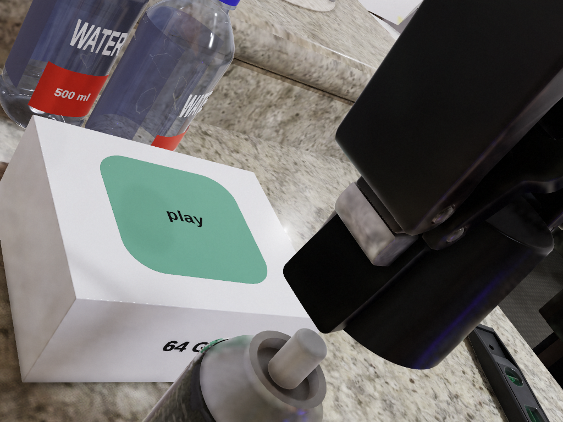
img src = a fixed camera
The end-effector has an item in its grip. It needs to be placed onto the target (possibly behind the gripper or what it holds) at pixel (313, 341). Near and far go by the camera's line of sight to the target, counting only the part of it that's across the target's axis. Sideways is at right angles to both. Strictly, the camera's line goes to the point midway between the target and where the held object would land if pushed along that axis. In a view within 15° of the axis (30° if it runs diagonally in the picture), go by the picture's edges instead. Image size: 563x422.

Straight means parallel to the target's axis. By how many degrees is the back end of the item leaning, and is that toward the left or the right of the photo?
3°, toward the left.
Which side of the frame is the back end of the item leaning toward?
Left
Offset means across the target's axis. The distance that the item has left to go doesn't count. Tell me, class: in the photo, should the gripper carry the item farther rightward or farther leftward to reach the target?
It should carry it farther leftward.
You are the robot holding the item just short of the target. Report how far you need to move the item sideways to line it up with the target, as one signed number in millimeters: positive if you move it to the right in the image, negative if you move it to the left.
-4.6 mm
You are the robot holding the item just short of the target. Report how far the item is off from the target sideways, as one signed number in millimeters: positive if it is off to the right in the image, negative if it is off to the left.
+4.6 mm
